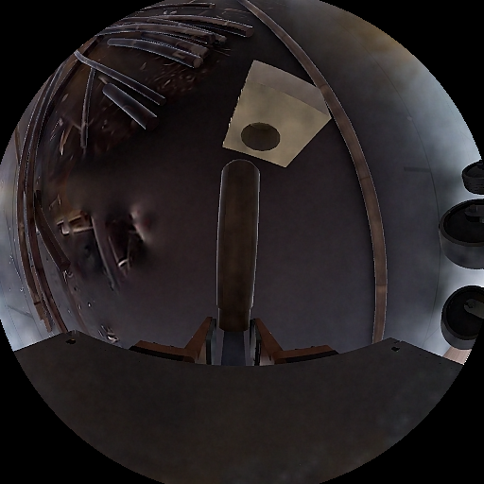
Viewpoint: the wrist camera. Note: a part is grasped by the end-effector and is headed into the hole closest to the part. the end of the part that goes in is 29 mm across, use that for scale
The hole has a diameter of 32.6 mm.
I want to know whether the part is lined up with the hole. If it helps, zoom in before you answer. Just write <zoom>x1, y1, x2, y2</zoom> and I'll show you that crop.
<zoom>140, 100, 350, 310</zoom>
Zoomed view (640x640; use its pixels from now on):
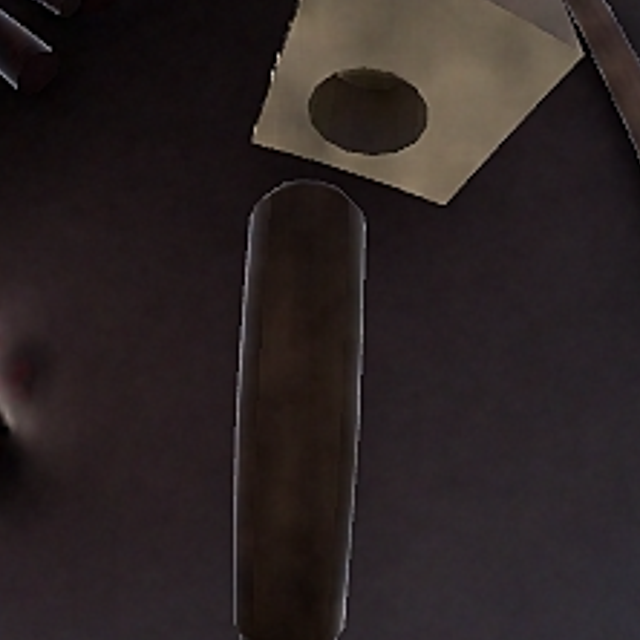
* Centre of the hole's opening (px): [367, 114]
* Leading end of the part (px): [308, 200]
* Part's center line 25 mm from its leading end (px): [304, 288]
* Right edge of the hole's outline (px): [427, 126]
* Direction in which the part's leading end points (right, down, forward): [0.04, -0.99, 0.12]
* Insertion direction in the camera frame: [0.14, -0.96, 0.26]
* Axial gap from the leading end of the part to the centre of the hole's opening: 25 mm
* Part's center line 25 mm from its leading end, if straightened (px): [293, 281]
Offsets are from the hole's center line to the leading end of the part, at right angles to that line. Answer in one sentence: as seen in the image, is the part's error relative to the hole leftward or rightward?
Its error is leftward.
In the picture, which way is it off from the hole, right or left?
left
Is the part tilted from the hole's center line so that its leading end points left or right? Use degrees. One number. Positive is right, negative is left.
-6
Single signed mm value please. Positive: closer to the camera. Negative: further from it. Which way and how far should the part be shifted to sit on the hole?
11
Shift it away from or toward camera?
Toward
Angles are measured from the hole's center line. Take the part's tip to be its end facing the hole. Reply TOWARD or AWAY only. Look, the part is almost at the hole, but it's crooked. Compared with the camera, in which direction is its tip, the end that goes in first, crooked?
TOWARD
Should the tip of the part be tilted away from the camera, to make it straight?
Yes
